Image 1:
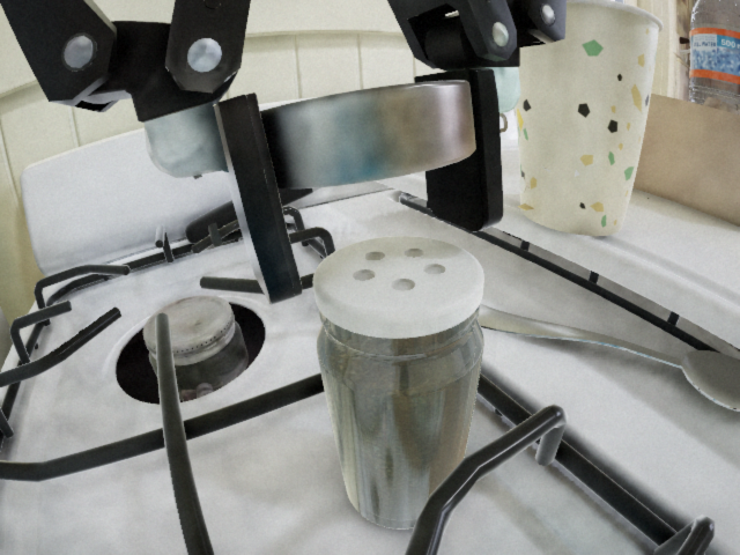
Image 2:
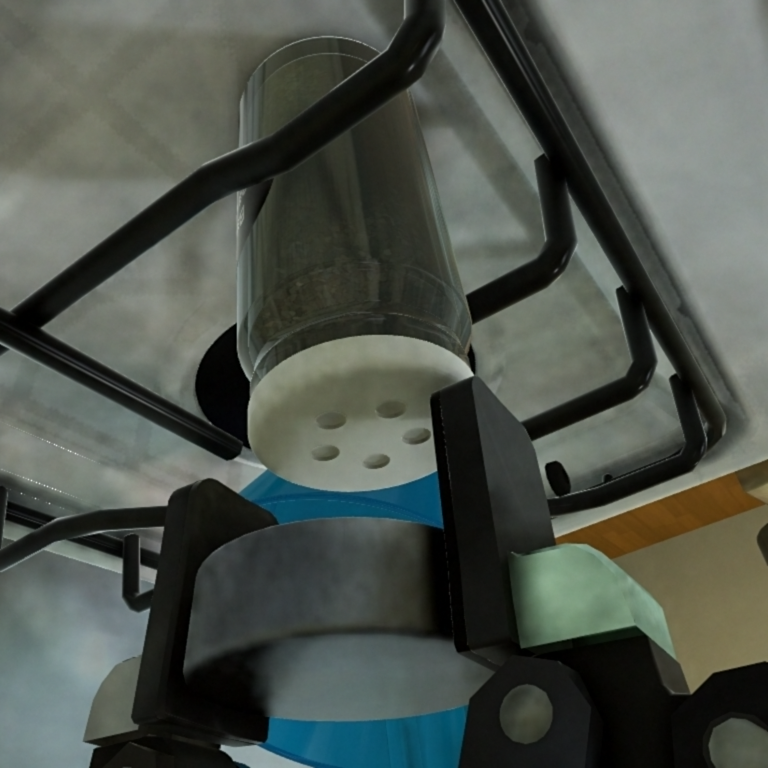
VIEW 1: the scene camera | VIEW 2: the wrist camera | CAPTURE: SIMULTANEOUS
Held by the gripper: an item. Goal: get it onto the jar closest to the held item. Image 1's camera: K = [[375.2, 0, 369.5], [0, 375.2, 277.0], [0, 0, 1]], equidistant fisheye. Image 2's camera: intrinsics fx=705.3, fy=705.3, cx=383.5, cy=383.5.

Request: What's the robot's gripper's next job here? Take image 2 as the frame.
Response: Swing the item's tail end 5° right, pivoting on its leading end. Move the item 5.3 mm right. Then guide it straight on.
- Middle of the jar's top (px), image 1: (398, 266)
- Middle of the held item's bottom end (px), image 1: (368, 159)
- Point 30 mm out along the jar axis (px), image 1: (393, 132)
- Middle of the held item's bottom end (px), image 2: (350, 583)
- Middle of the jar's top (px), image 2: (368, 437)
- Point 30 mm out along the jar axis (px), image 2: (391, 615)
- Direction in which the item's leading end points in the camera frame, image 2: [-0.03, -0.79, 0.61]
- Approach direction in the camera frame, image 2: [-0.12, -0.79, 0.60]
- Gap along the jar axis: 24.6 mm
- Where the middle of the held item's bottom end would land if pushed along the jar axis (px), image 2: (336, 441)
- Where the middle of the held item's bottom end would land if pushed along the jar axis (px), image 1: (375, 266)
